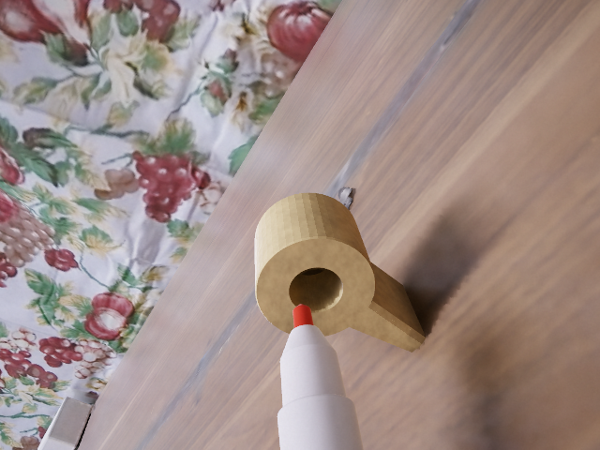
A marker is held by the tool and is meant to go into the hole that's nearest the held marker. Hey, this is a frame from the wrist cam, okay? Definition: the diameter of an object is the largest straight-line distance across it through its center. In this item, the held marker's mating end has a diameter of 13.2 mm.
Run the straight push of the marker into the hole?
Not yet. Swing the marker's rear end 20° towards the camera, pivoting on its leading end. Shift the marker 4.4 mm right and 3.8 mm away from the camera. Then guide it straight in.

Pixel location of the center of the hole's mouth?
(316, 290)

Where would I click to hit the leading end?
(300, 303)

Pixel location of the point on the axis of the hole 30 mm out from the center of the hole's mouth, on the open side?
(330, 371)

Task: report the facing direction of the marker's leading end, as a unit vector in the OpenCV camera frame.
[-0.12, -0.73, 0.67]

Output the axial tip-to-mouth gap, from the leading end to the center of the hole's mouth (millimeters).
9.6

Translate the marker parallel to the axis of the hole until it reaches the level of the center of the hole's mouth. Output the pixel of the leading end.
(297, 281)
